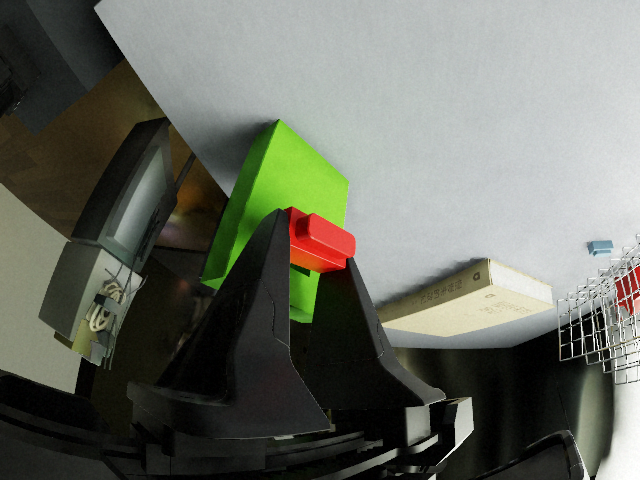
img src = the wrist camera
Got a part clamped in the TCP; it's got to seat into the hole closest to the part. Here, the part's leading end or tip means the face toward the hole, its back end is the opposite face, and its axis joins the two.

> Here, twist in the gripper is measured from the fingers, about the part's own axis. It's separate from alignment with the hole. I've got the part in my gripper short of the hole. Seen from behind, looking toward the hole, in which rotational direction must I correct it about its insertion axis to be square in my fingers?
Clockwise

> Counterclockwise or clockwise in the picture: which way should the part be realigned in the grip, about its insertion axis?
clockwise

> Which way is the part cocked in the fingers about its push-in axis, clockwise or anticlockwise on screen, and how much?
anticlockwise, 3°

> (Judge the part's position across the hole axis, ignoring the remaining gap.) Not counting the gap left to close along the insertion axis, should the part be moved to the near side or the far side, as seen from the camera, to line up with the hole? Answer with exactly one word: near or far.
far

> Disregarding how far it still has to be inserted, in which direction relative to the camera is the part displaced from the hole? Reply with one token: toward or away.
toward

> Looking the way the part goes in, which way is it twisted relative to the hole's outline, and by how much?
Counterclockwise, 7°
